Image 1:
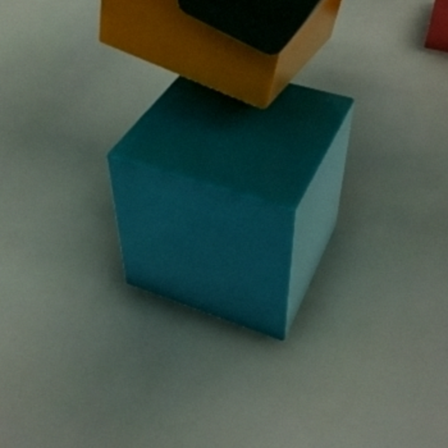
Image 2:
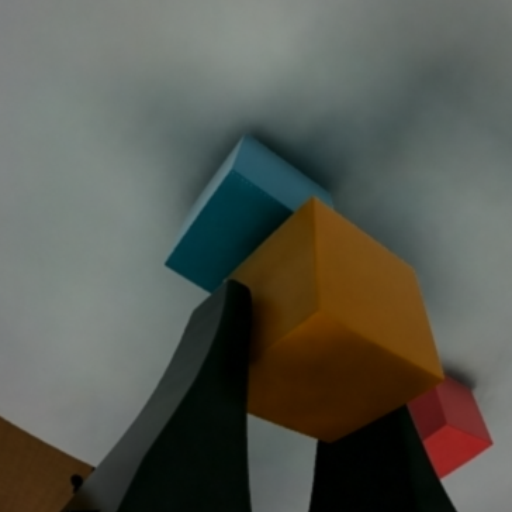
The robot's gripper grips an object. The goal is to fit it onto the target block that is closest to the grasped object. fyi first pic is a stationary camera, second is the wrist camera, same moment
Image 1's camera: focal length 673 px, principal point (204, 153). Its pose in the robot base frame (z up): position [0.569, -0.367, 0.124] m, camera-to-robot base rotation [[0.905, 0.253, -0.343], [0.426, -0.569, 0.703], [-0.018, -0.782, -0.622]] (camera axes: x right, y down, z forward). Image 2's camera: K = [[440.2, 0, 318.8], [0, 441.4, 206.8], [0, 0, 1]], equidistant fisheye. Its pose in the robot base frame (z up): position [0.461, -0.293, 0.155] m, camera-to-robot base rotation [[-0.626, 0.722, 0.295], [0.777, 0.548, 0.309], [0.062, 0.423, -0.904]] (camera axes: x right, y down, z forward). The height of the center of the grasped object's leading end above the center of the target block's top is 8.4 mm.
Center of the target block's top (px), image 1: (236, 122)
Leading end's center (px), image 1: (220, 40)
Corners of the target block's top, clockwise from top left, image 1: (192, 58), (356, 95), (296, 210), (103, 153)
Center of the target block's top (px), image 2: (249, 256)
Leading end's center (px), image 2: (318, 275)
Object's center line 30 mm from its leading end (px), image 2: (323, 359)
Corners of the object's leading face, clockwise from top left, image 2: (222, 280), (313, 192), (414, 268), (322, 336)
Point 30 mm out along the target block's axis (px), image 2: (240, 319)
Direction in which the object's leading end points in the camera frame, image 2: [-0.04, -0.56, 0.83]
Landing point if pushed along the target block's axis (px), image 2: (317, 260)
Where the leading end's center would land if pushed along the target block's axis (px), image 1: (220, 72)

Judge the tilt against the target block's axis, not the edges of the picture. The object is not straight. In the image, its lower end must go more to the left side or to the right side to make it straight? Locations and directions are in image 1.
right

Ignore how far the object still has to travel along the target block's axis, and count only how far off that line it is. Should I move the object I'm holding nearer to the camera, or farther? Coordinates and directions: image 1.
I should move it nearer.

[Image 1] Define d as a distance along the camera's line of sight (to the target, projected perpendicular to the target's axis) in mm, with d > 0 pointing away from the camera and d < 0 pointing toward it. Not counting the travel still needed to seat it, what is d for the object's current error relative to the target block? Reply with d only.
20

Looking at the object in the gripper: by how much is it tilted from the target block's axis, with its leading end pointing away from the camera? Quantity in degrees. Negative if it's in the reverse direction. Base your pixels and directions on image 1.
-1.2

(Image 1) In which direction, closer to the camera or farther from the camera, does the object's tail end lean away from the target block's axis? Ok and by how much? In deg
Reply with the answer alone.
Farther, 1.2°

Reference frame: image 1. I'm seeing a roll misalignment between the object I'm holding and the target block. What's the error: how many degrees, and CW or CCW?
3.0° CW

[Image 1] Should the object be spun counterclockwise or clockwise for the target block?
Counterclockwise

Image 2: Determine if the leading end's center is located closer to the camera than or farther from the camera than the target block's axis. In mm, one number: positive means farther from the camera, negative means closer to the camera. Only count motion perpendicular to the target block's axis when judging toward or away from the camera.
1

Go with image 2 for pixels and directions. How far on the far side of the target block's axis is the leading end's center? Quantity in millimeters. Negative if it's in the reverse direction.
1
